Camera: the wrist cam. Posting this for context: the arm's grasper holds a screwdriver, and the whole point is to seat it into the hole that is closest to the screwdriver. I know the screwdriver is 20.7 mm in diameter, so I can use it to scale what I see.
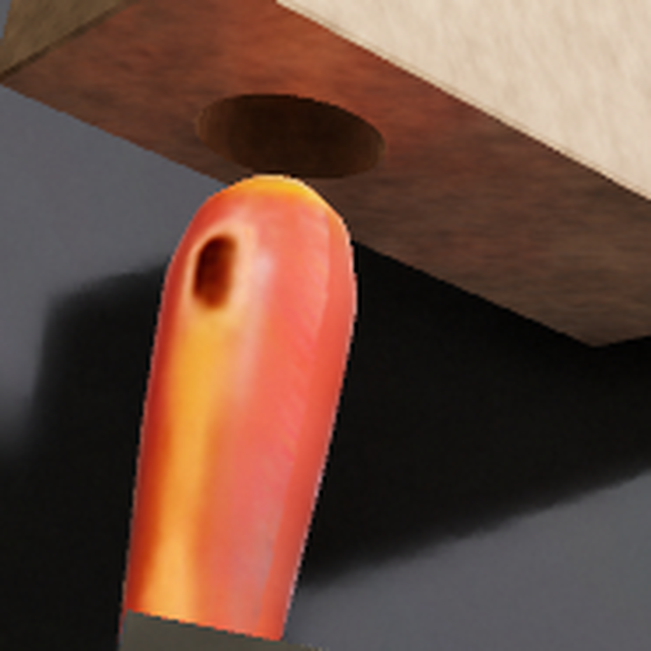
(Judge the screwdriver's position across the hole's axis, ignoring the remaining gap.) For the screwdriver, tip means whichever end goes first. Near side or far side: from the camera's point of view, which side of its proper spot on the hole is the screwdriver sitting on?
Near side
